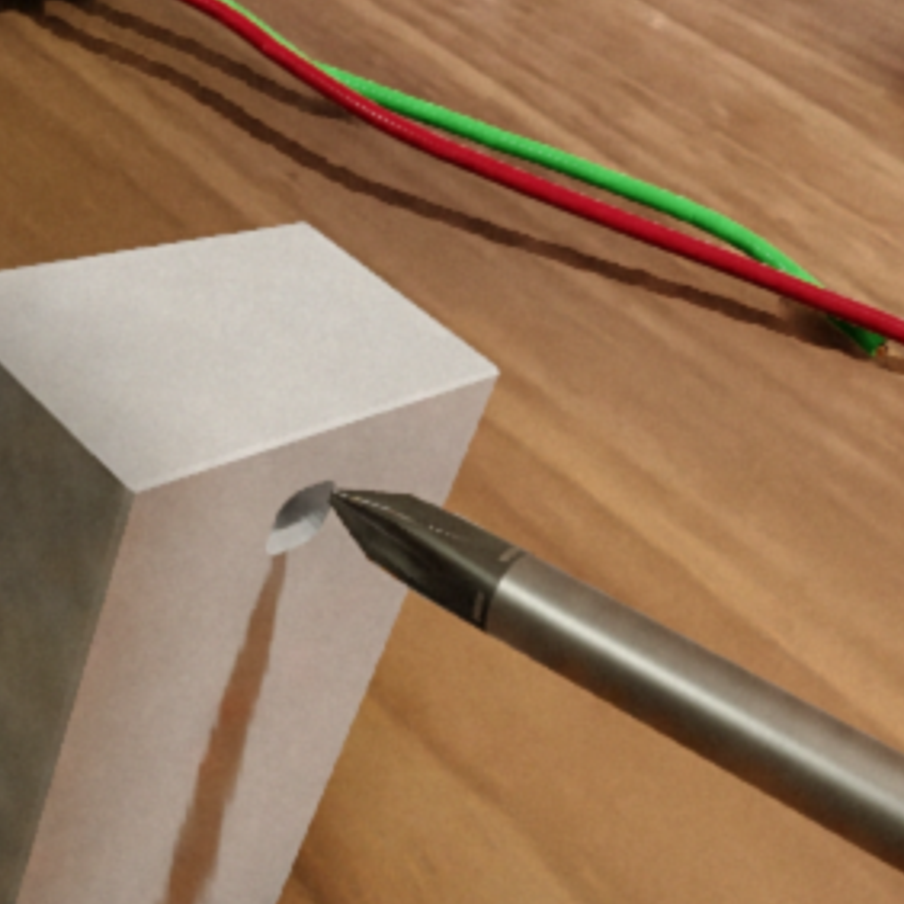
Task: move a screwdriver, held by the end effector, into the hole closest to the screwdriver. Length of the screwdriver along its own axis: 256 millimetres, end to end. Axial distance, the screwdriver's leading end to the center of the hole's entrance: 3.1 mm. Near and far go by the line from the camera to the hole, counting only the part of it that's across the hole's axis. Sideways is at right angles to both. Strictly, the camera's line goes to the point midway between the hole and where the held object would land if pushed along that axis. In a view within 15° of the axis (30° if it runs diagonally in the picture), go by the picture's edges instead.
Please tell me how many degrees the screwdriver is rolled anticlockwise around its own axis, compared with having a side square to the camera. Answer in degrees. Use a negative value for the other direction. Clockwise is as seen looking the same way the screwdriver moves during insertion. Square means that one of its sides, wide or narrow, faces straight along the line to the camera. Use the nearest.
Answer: 33
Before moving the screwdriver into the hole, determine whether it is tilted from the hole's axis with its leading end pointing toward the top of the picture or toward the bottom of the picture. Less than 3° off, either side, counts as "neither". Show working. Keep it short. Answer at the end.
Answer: Leading end at [333, 495]
30 mm back along its center line: [718, 711]
If it were straight, that would be at [668, 792]
The difference has a component of 93.6 px toward the top of the picture
At about 16.81 px/mm, that's 93.6 / 16.81 = 5.6 mm
Its tail end leans asin(5.6 / 30) = 11° that way, so its leading end points toward the bottom of the picture
Final answer: down
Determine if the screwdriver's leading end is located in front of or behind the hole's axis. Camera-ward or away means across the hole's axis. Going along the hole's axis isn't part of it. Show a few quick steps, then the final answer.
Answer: Leading end at [333, 495], hole at [301, 517]
Gap along the axis ≈ 3.1 mm
Pushed straight in, it lands at [304, 470]
Its miss has a component of 29.4 px toward the viewer
Scale that way ≈ 6.5 px/mm
Offset = 29.4 / 6.5 = 4.5 mm
Final answer: in front
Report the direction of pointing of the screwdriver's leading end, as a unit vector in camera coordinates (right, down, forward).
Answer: [-0.81, -0.37, 0.46]
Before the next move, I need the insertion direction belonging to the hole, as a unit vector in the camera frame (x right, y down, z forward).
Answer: [-0.71, -0.53, 0.47]
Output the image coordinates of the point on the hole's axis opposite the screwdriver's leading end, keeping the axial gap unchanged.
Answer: [329, 542]
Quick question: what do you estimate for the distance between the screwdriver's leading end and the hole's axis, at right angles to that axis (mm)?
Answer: 5.2 mm
